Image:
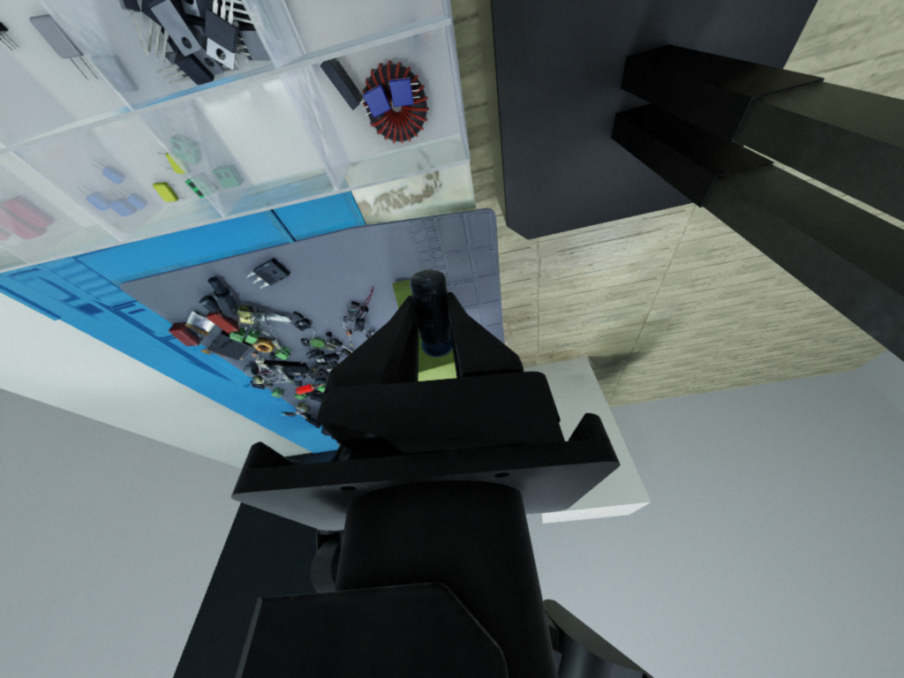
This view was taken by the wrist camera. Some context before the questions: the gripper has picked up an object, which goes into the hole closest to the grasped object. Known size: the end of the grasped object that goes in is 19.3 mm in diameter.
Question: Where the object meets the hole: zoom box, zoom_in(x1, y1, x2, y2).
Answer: zoom_in(340, 250, 520, 430)
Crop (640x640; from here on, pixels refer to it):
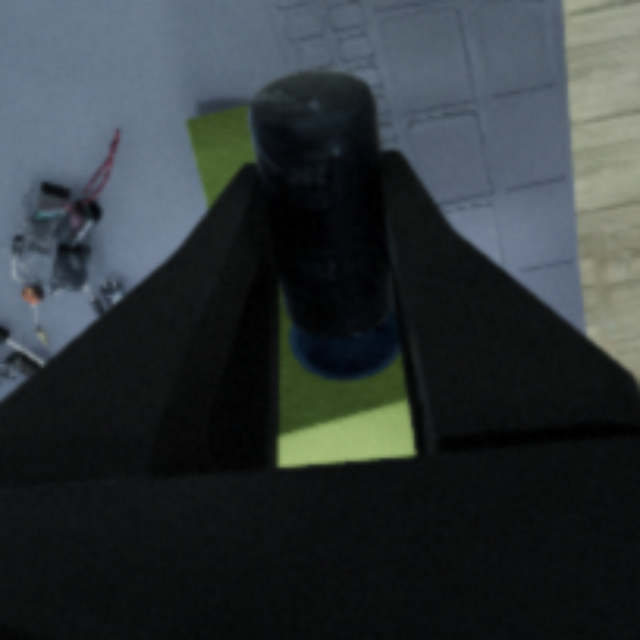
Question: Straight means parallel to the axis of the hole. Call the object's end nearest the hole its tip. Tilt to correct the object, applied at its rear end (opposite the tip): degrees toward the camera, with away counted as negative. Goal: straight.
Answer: 11°
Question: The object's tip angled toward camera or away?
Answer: toward
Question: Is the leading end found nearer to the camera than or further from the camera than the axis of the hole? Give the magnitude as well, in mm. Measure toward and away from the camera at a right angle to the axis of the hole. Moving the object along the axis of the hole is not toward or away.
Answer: nearer, 10.7 mm
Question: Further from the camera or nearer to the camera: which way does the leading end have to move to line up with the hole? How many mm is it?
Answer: further, 10.7 mm
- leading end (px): (341, 308)
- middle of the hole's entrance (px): (348, 332)
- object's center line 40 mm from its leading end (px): (308, 98)
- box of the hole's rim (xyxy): [296, 292, 400, 375]
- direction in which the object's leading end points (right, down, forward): [0.08, 0.76, 0.64]
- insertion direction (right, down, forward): [0.05, 0.63, 0.78]
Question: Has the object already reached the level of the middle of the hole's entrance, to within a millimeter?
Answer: no
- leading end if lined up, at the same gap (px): (337, 262)
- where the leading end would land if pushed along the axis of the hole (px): (352, 376)
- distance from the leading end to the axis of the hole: 10.7 mm
